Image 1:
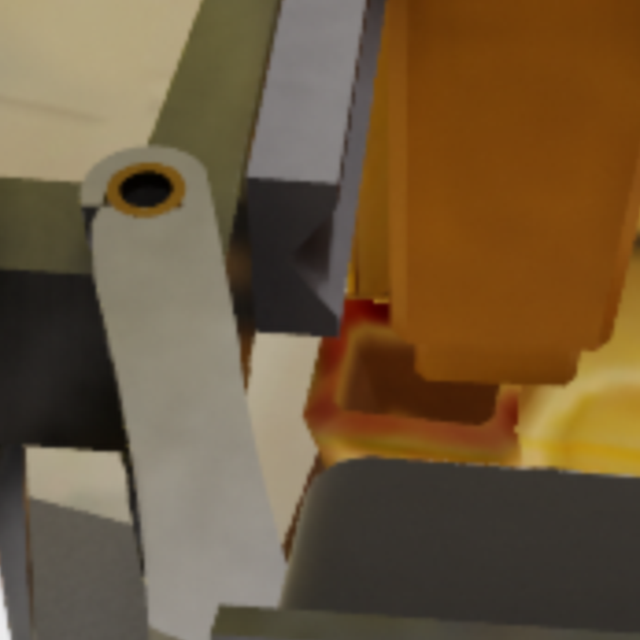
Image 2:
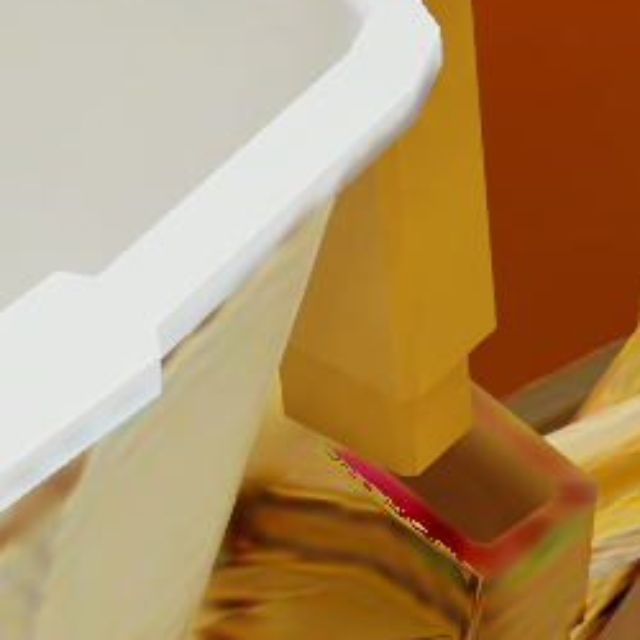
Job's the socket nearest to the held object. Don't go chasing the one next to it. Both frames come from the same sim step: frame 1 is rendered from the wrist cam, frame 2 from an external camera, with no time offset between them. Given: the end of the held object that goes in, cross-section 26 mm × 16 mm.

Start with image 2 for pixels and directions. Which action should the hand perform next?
Swing the held object's top 6° right and 5° to the near side, pivoting on its bottom. Turn it 8° clockwise, as seen from its top. Move the held object 12.5 mm right and 5.0 mm to the near side. Then guide it straight in.
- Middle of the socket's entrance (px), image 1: (420, 372)
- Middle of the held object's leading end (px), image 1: (496, 339)
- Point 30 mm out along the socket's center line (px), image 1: (395, 285)
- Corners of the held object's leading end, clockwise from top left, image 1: (419, 292), (576, 299), (575, 387), (415, 379)
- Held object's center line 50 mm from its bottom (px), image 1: (513, 180)
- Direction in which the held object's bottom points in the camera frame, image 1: [-0.05, 0.48, 0.87]
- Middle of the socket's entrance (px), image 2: (459, 467)
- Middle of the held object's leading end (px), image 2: (376, 414)
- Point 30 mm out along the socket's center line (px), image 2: (468, 330)
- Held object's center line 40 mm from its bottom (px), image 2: (356, 211)
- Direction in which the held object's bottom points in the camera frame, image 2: [0.09, 0.71, 0.70]
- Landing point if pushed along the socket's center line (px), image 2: (375, 436)
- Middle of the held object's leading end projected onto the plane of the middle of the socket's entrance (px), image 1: (499, 352)
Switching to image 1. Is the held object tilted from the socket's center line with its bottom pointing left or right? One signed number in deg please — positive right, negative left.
-8
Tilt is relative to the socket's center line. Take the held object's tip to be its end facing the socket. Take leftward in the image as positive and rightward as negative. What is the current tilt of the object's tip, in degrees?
8°
